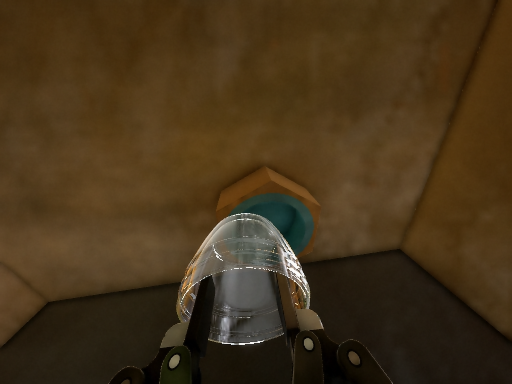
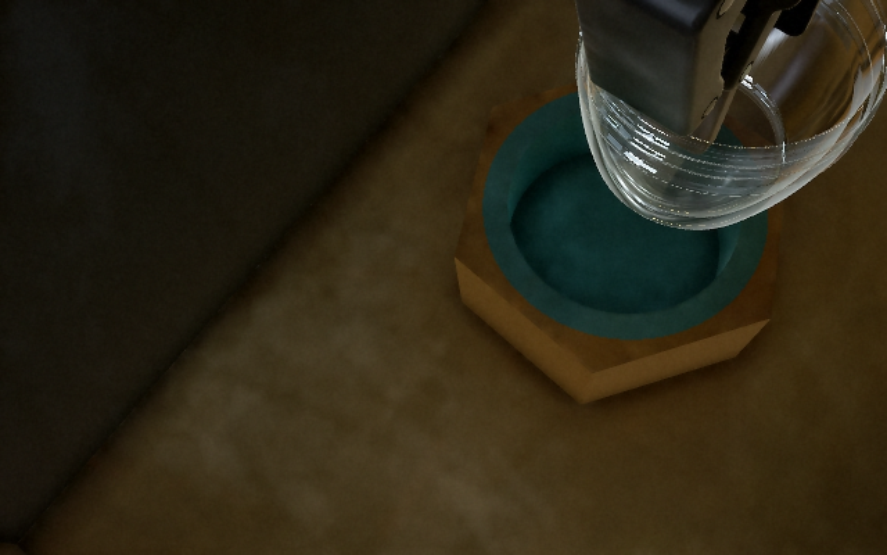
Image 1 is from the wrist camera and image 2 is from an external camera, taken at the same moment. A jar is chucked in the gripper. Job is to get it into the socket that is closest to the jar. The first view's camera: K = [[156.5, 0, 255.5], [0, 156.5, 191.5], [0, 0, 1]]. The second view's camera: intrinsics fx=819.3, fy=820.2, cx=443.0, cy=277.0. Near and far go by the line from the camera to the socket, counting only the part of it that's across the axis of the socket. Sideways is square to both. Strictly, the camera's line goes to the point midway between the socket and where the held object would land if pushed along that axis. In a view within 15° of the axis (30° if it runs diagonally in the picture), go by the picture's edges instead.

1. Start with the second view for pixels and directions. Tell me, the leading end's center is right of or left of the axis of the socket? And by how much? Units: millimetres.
Right, 14 mm
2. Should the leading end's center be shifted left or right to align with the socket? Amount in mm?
Left, 14 mm
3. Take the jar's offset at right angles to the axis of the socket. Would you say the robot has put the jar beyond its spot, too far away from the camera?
Yes
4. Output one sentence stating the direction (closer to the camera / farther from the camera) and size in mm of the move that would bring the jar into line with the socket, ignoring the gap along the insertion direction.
Move it 22 mm closer to the camera.
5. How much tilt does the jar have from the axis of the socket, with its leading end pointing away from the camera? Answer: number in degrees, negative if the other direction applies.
-2
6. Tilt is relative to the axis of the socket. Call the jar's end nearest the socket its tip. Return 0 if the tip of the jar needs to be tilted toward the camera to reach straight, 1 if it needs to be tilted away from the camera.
1
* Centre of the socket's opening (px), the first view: [269, 234]
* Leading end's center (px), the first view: [245, 239]
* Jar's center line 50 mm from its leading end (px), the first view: [244, 288]
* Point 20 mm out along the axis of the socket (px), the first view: [272, 247]
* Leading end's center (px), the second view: [687, 147]
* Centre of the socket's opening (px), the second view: [623, 204]
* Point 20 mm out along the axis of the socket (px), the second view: [630, 178]
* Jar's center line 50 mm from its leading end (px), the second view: [725, 56]
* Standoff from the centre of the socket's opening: 12 mm
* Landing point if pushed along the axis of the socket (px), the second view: [680, 164]
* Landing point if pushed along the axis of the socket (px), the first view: [245, 231]
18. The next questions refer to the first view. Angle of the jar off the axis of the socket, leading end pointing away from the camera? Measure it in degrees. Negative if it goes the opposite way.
1
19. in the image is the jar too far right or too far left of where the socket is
too far left
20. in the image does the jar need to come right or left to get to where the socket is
right
